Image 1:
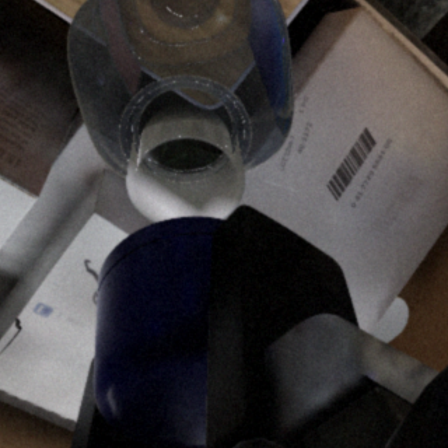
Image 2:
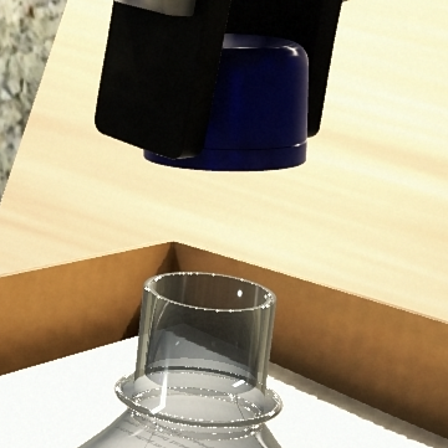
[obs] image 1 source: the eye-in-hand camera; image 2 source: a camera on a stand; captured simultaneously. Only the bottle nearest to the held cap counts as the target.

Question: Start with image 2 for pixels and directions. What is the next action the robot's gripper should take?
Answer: Swing the held cap's back end 5 degrees right and 5 degrees toward the camera, pivoting on its leading end. Move the held cap 4.0 mm toward the camera. Then push it straight on.
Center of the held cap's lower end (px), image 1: x=187, y=281
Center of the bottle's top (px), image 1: x=186, y=183
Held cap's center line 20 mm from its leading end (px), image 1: x=200, y=388
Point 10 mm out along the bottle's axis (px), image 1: x=186, y=211
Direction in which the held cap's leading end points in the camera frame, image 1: [-0.13, -0.56, 0.82]
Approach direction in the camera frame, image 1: [-0.05, -0.49, 0.87]
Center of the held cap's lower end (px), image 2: x=224, y=159
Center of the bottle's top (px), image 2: x=210, y=291
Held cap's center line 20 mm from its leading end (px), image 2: x=227, y=52
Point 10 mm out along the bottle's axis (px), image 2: x=215, y=241
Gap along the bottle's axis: 24.9 mm
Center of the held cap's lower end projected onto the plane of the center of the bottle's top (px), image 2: x=210, y=285
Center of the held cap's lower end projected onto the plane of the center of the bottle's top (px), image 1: x=186, y=199
